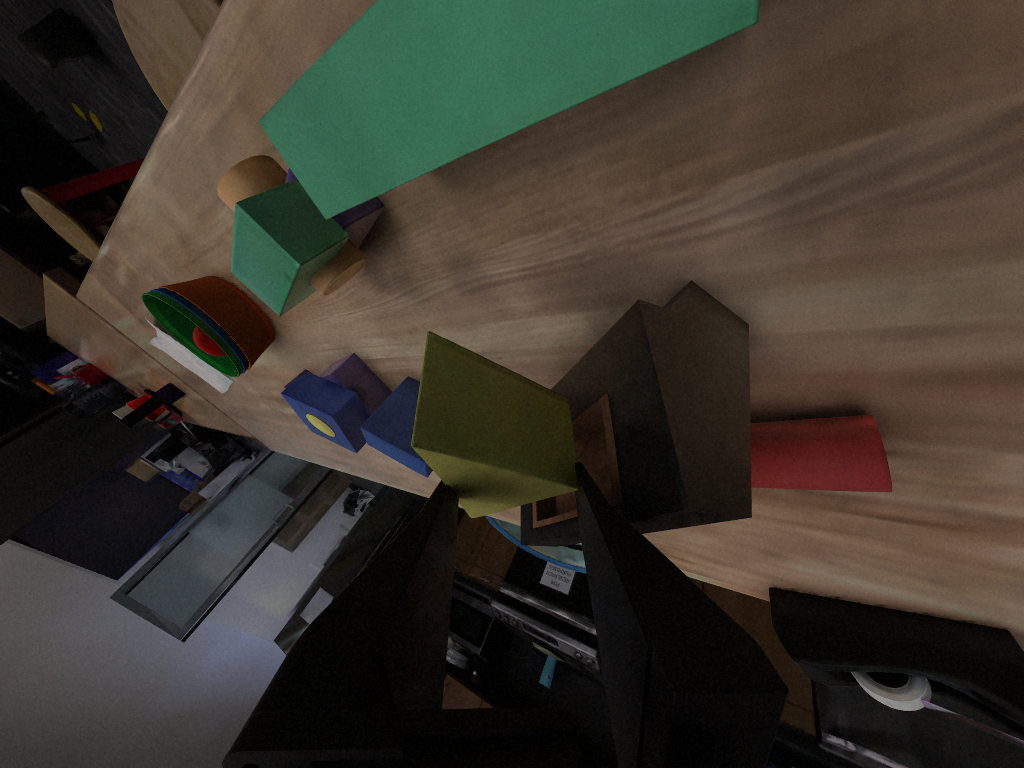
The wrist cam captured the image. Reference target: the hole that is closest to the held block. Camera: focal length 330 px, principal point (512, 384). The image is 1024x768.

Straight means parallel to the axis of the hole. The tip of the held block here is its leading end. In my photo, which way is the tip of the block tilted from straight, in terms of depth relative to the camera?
Away from the camera
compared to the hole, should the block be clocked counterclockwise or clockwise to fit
clockwise
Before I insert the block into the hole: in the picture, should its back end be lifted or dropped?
Dropped
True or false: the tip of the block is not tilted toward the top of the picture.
True
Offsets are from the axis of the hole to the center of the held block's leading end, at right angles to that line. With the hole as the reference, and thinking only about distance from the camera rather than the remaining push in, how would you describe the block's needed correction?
Further from the camera
